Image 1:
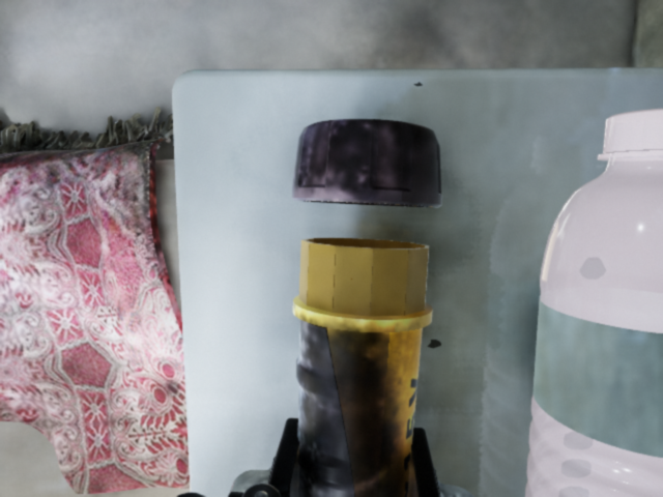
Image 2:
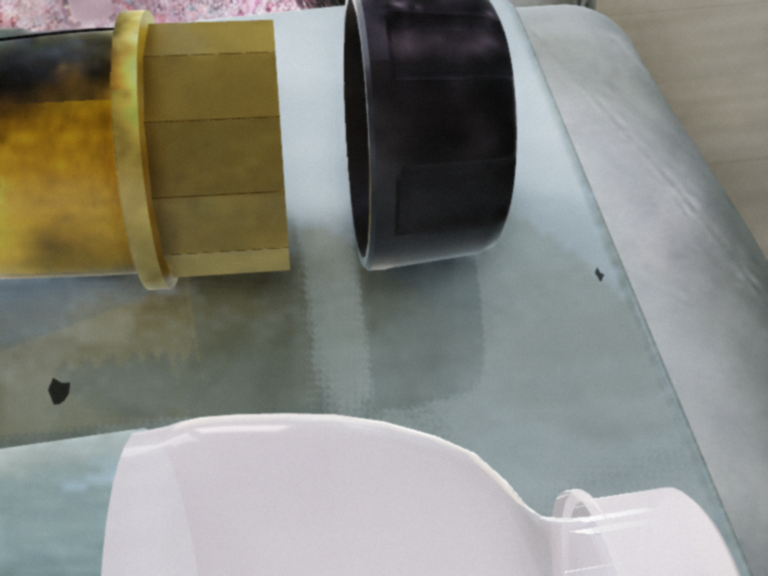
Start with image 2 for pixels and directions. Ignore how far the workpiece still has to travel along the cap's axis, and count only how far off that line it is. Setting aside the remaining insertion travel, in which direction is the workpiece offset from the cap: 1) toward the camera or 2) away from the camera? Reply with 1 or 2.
2
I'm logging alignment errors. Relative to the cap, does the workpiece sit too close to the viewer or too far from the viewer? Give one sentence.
It sits too far from the viewer.
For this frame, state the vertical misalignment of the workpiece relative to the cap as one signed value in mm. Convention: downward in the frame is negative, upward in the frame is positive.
-2 mm
